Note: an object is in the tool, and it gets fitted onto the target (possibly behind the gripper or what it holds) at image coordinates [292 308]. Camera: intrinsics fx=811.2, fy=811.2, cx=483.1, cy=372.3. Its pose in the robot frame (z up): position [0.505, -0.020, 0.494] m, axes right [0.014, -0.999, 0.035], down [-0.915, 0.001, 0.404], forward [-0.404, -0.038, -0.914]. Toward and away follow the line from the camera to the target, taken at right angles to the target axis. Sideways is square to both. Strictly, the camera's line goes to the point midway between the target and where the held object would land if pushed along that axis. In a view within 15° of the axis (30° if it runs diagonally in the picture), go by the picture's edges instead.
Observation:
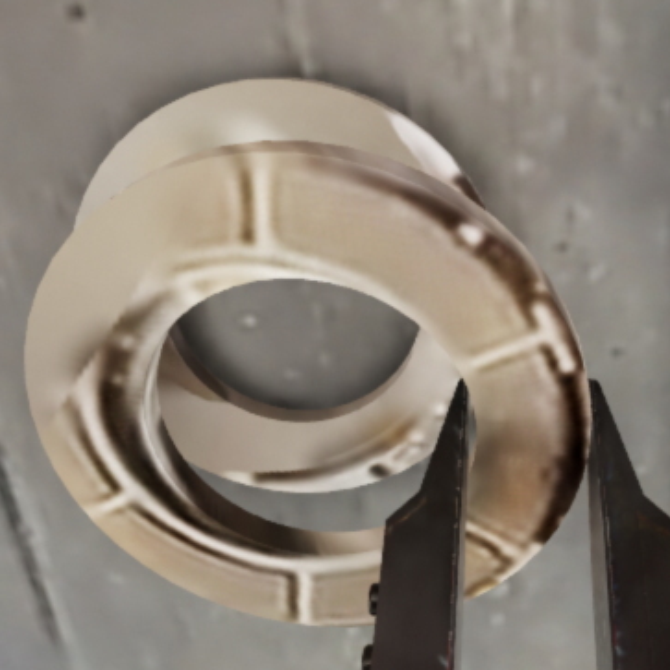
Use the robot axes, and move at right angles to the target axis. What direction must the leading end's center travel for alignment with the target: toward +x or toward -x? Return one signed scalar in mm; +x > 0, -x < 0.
5.2

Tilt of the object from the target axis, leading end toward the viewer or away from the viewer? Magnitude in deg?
8° toward

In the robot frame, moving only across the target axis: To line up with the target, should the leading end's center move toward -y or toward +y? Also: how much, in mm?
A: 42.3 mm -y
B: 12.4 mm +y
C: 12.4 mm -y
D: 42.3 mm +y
B

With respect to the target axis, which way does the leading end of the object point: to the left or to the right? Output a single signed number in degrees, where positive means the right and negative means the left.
0

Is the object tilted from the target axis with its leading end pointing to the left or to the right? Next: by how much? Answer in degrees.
0°

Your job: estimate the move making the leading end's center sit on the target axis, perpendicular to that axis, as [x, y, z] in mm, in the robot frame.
[5.2, 12.4, 0.0]

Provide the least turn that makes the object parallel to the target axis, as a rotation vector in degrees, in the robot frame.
[4, 7, 0]

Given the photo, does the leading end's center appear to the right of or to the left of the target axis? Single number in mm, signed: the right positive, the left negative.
13.4

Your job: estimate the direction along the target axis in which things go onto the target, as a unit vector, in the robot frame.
[0.00, 0.00, -1.00]
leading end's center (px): (318, 411)
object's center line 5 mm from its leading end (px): (312, 425)
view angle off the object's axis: 36°
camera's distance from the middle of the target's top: 20.0 cm
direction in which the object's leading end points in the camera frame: [0.03, -0.51, 0.86]
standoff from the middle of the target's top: 44.5 mm
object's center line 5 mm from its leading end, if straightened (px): (314, 423)
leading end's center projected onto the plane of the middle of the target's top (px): (346, 328)
